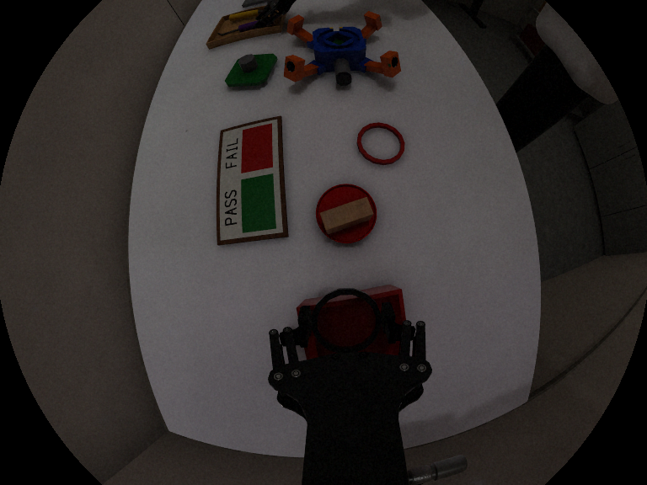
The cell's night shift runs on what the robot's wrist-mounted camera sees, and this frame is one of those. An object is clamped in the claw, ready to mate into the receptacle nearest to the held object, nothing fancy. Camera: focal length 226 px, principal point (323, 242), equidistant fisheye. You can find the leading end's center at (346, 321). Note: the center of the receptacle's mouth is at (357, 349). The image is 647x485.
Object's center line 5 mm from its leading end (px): (346, 322)
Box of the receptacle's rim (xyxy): [300, 293, 408, 394]
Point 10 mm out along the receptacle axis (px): (358, 353)
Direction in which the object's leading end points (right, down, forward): [0.07, 0.02, 1.00]
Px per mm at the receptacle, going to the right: 1.2
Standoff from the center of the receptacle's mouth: 5.7 mm
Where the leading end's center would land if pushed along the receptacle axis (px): (346, 319)
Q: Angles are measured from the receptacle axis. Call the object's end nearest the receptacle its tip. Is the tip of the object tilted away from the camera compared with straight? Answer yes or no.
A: no
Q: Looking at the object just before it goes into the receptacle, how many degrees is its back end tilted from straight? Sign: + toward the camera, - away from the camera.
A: -4°
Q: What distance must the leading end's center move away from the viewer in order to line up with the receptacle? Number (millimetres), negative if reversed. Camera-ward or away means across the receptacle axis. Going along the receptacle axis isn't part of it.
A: 29.0
